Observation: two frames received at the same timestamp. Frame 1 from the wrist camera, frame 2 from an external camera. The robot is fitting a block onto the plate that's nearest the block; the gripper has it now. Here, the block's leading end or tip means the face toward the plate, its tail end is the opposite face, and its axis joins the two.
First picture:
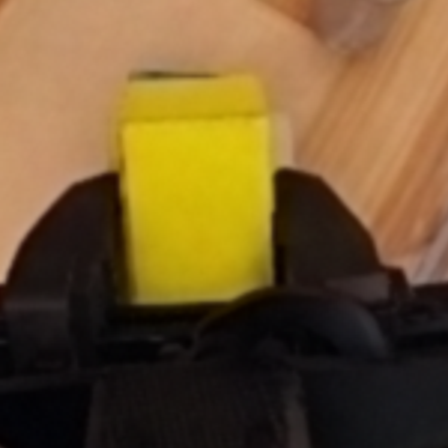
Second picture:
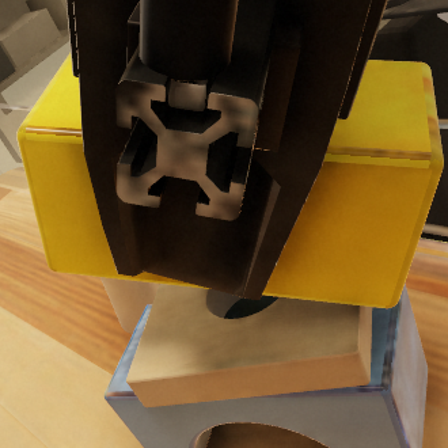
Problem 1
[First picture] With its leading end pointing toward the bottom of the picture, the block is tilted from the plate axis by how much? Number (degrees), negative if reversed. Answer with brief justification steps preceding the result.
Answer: Leading end at x=201, y=211
20 mm back along its center line: x=201, y=250
If it were straight, that would be at x=202, y=209
The difference has a component of 40.6 px toward the bottom of the picture
At about 5.06 px/mm, that's 40.6 / 5.06 = 8.0 mm
Its tail end leans asin(8.0 / 20) = 24° that way, so its leading end points toward the top of the picture
Final answer: -24
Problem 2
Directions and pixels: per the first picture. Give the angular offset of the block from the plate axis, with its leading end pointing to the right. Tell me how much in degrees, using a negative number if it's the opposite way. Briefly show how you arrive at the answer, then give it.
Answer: Leading end at x=201, y=211
20 mm back along its center line: x=201, y=250
If it were straight, that would be at x=202, y=209
The difference has a component of 1.3 px to the left
At about 5.13 px/mm, that's 1.3 / 5.13 = 0.3 mm
Its tail end leans asin(0.3 / 20) = 1° that way, so its leading end points to the right
Final answer: +1
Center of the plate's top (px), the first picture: x=203, y=210
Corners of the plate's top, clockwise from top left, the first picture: x=105, y=116, x=292, y=108, x=303, y=303, x=112, y=312
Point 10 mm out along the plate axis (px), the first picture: x=204, y=210
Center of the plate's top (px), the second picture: x=247, y=286
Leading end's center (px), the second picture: x=225, y=240
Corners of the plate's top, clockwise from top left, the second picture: x=172, y=243, x=366, y=195, x=362, y=351, x=122, y=383
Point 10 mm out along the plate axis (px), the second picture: x=229, y=248
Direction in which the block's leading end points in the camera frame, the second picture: [0.05, 0.65, 0.76]
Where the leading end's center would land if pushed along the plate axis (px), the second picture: x=248, y=288
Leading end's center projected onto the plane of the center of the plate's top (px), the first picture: x=200, y=212
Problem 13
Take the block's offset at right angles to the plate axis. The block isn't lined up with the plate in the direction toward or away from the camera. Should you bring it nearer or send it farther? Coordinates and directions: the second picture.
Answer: Farther
